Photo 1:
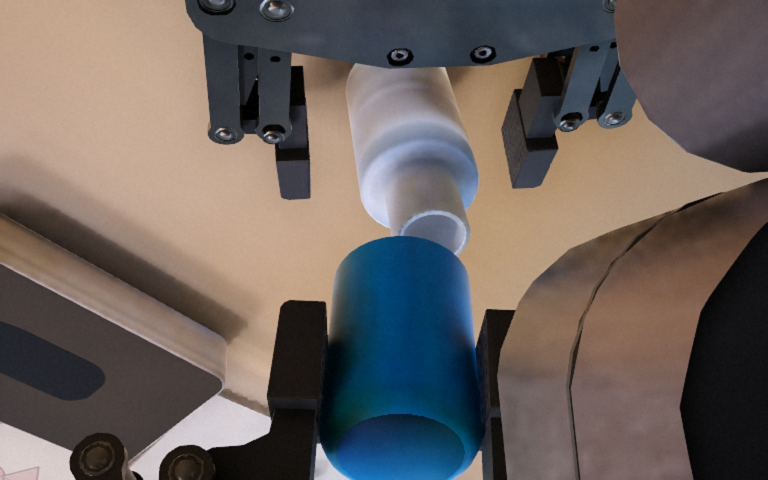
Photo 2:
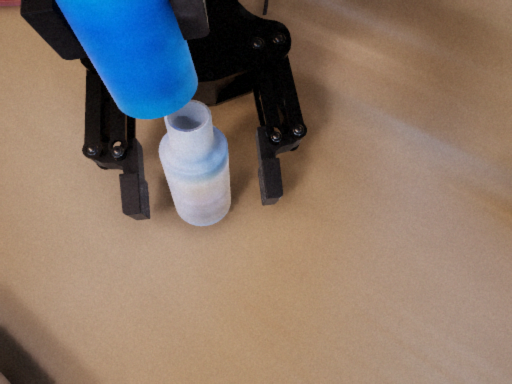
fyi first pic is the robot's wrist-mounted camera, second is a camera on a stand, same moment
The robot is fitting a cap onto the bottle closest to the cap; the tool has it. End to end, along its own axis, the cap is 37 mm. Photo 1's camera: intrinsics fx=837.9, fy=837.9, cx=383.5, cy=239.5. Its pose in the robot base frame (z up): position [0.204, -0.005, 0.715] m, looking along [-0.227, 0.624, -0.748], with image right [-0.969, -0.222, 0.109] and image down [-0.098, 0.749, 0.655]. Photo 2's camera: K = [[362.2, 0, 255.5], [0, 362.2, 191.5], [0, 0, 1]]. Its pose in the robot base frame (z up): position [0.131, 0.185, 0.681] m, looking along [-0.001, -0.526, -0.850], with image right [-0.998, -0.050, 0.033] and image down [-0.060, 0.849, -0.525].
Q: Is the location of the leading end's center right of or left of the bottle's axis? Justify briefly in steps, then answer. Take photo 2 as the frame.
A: Leading end at [156, 87], bottle at [187, 116]
Gap along the axis ≈ 13.8 mm
Pushed straight on, it lands at [164, 118]
Its miss has a component of 23.4 px left
Scale that way ≈ 2.97 px/mm
Offset = 23.4 / 2.97 = 7.9 mm
Answer: left
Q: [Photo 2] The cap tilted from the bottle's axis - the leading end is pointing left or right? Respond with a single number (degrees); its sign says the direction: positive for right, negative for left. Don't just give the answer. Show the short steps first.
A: Leading end at [156, 87]
20 mm back along its center line: [131, 29]
If it were straight, that would be at [141, 28]
The difference has a component of 10.0 px left
At about 3.94 px/mm, that's 10.0 / 3.94 = 2.5 mm
Its back end leans asin(2.5 / 20) = 7° that way, so its leading end points right
Answer: 7
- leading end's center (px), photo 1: [401, 288]
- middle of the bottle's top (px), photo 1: [431, 237]
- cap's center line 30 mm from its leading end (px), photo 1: [400, 415]
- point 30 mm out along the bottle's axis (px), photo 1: [457, 348]
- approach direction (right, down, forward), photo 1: [-0.11, -0.65, 0.75]
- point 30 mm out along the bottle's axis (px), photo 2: [173, 38]
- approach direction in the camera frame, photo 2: [-0.03, 0.53, 0.85]
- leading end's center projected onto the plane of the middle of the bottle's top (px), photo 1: [393, 240]
